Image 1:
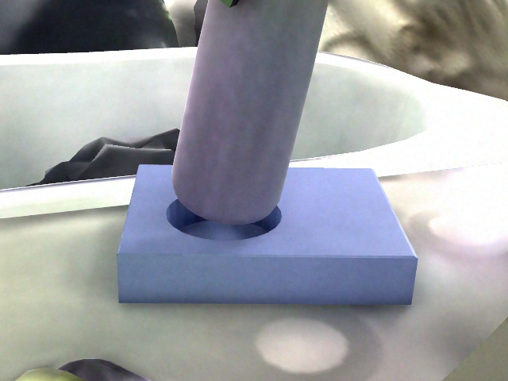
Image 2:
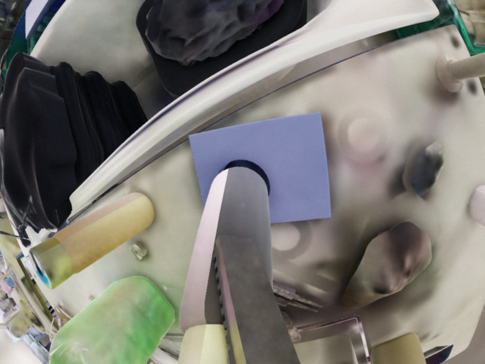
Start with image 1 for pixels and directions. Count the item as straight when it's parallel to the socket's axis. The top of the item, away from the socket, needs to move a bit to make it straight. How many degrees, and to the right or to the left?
9° to the left
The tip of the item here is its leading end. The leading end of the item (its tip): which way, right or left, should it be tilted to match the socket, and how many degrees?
Right, 9°
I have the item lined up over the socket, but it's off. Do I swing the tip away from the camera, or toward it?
Toward the camera.
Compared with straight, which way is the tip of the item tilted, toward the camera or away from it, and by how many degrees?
Away from the camera, 13°
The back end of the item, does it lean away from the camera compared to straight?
No
